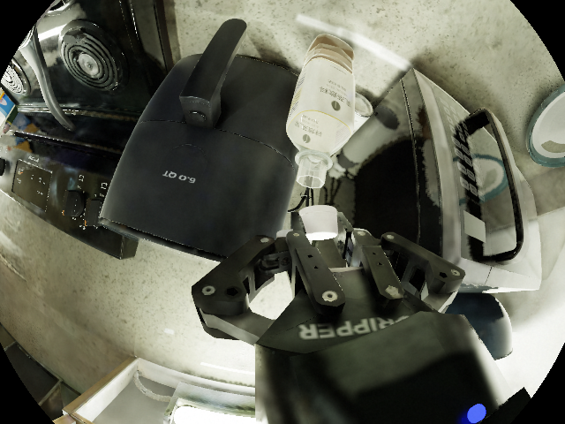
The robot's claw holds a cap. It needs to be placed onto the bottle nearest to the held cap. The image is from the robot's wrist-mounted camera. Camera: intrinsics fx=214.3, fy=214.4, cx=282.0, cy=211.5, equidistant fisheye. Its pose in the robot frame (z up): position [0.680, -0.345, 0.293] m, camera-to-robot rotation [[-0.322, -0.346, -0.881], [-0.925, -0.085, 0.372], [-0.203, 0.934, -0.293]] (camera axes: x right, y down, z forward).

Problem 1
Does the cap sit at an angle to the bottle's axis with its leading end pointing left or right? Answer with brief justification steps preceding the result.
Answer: Leading end at (317, 211)
10 mm back along its center line: (318, 224)
If it were straight, that would be at (315, 223)
The difference has a component of 2.8 px right
At about 1.32 px/mm, that's 2.8 / 1.32 = 2.1 mm
Its tail end leans asin(2.1 / 10) = 12° that way, so its leading end points left
Answer: Left

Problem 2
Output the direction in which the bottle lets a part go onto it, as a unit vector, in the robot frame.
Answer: [0.00, 0.00, -1.00]

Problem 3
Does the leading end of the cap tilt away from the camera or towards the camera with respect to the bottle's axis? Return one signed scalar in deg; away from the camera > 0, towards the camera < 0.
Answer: 0

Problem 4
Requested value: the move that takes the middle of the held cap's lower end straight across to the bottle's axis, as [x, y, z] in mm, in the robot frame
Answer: [-0.3, 10.3, 0.0]

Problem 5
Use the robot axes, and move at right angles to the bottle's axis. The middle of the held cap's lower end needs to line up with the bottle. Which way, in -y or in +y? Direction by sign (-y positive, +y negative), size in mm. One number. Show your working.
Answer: Move right ≈ -9.8 mm, along [-0.26, -0.97, 0.00]
Move away from the camera ≈ 3.0 mm, along [-0.97, 0.26, 0.00]
y: -9.8 × -0.97 + 3.0 × 0.26 = 10.3 mm
Answer: -10.3

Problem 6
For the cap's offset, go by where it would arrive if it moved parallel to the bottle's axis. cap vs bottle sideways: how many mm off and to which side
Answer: 9.8 mm, right

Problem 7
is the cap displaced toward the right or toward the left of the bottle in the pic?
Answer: toward the right
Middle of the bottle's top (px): (310, 182)
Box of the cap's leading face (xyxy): [298, 204, 336, 216]
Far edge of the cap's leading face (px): (316, 216)
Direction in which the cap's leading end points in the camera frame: [-0.01, -0.95, 0.31]
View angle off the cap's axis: 72°

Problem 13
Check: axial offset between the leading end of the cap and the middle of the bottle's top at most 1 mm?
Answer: No
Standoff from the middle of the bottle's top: 25.2 mm
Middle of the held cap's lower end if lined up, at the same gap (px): (305, 210)
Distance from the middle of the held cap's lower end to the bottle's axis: 10.3 mm
